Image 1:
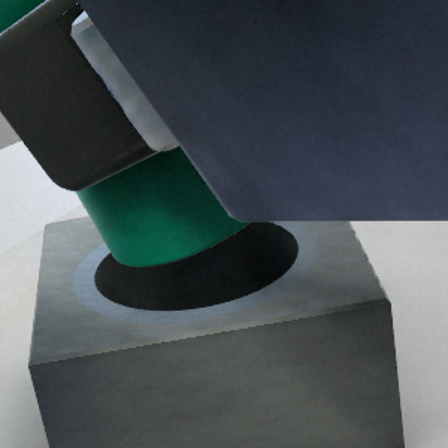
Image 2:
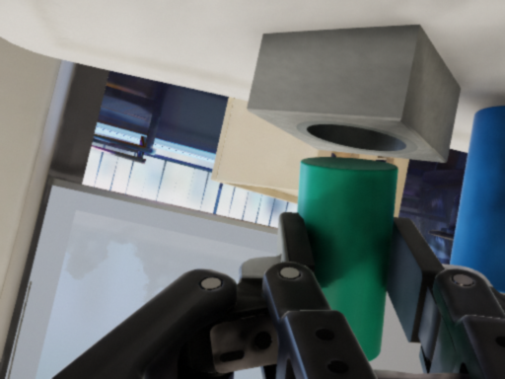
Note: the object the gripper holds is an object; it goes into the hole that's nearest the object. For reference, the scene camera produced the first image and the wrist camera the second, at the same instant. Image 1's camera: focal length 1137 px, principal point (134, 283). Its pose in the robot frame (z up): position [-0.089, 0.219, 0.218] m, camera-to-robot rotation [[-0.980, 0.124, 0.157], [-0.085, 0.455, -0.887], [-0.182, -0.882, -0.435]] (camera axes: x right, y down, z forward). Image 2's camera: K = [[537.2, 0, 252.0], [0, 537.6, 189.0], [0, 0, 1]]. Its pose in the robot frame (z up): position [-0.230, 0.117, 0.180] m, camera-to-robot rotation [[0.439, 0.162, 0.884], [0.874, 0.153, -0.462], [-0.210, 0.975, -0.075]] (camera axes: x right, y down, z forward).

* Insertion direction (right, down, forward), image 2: [0.21, -0.97, 0.07]
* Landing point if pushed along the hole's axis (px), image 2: (354, 136)
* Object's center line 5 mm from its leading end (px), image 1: (186, 180)
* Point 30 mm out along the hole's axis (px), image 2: (336, 233)

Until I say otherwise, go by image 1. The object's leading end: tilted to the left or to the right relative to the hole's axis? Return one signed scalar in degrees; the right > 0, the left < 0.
17

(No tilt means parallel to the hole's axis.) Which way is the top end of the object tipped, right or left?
It's tipped left.
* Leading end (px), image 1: (201, 208)
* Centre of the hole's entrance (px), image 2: (355, 138)
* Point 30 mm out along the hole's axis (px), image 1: (160, 66)
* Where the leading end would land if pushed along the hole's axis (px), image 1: (210, 258)
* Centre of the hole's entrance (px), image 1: (195, 260)
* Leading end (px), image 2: (348, 162)
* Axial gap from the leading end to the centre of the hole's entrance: 8.3 mm
